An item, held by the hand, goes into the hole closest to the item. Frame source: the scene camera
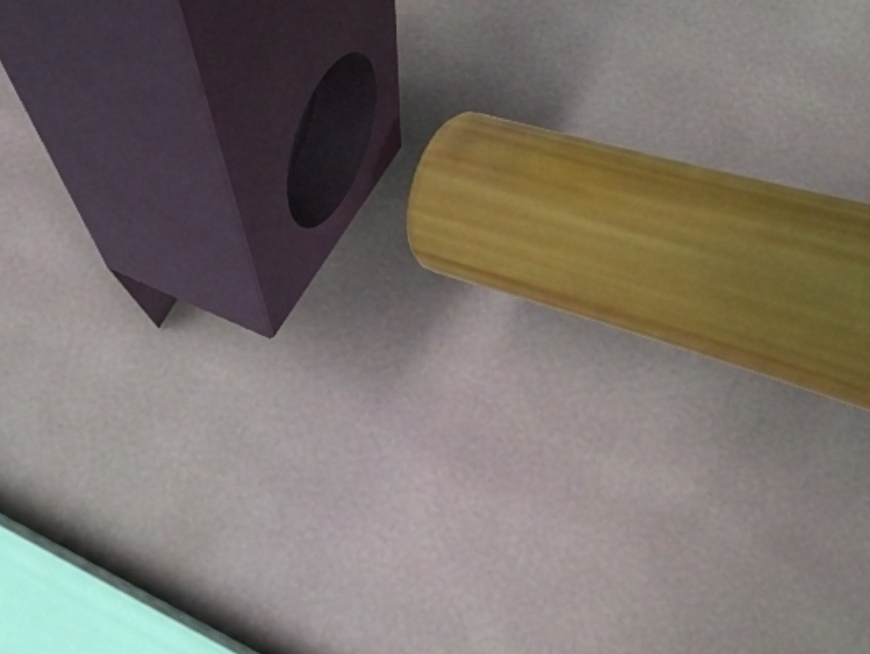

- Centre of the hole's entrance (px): [334, 142]
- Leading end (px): [446, 190]
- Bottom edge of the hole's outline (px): [305, 228]
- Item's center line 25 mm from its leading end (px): [584, 229]
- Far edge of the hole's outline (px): [365, 154]
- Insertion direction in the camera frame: [-0.87, -0.37, 0.31]
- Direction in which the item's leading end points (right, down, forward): [-0.80, -0.32, 0.51]
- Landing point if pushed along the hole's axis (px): [363, 161]

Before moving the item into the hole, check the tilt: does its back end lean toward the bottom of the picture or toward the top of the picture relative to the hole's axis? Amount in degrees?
4° up

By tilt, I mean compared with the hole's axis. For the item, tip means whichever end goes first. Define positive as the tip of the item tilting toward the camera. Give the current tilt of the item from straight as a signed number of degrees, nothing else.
-12

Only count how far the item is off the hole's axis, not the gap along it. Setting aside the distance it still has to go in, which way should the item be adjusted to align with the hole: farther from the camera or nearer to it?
Nearer

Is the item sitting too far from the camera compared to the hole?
Yes
